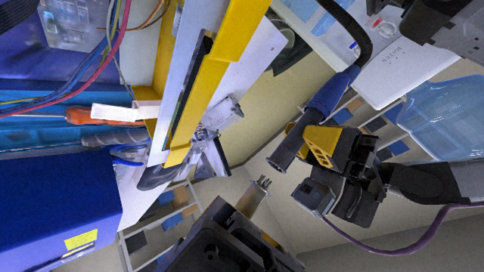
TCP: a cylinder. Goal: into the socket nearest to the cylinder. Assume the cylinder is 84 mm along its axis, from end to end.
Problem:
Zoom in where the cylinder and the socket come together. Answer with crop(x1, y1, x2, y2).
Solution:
crop(210, 140, 310, 240)
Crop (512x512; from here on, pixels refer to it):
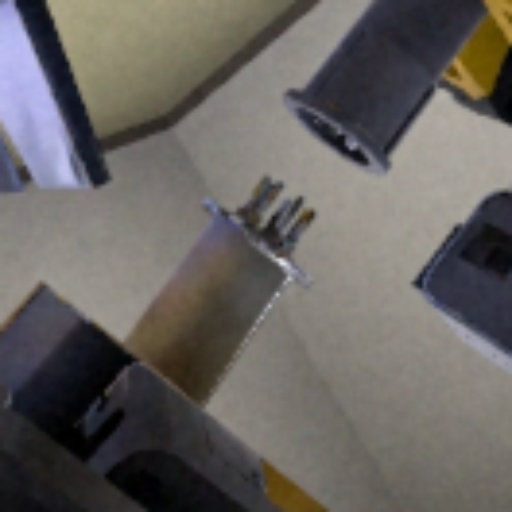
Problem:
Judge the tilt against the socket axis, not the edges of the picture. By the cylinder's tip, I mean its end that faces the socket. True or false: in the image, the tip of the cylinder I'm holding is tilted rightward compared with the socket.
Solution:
False
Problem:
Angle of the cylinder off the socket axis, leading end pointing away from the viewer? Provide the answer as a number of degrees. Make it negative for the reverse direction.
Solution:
3
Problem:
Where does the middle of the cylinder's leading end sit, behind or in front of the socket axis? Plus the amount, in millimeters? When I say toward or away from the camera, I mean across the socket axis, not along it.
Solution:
Hard to tell from this view: somewhere between 14.0 mm in front and 6.0 mm behind. A closer look or another angle would help.
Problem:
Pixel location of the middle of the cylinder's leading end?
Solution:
(291, 194)
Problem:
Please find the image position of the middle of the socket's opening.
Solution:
(331, 136)
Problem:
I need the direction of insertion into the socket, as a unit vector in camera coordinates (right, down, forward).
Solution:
[0.64, -0.74, 0.21]
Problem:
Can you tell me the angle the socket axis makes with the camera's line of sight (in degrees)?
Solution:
79 degrees
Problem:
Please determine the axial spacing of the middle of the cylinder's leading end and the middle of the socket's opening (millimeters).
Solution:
18.2 mm
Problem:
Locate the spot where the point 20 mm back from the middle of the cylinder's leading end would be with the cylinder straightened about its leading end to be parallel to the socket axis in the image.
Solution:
(234, 267)
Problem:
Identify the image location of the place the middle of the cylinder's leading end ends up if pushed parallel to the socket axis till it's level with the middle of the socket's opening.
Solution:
(340, 130)
